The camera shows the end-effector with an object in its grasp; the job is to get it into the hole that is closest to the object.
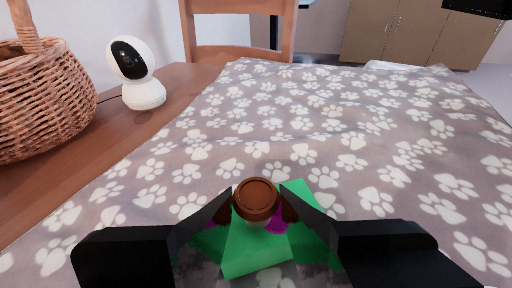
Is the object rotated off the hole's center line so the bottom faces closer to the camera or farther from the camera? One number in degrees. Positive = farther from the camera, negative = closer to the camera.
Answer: 8

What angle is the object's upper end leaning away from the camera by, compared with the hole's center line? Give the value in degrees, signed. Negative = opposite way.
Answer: -8

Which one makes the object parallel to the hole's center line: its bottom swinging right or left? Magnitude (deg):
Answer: 0 deg

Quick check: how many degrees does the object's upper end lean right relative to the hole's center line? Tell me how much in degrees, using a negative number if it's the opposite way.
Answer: 0
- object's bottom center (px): (257, 215)
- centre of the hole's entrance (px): (277, 215)
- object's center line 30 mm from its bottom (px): (255, 195)
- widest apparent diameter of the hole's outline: 33 px
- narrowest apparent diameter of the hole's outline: 29 px
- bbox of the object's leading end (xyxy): [244, 203, 271, 229]
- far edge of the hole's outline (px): (277, 201)
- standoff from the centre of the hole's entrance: 2.5 mm
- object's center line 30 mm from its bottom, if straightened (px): (255, 189)
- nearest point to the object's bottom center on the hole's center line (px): (278, 213)
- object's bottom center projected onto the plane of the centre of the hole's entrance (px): (257, 217)
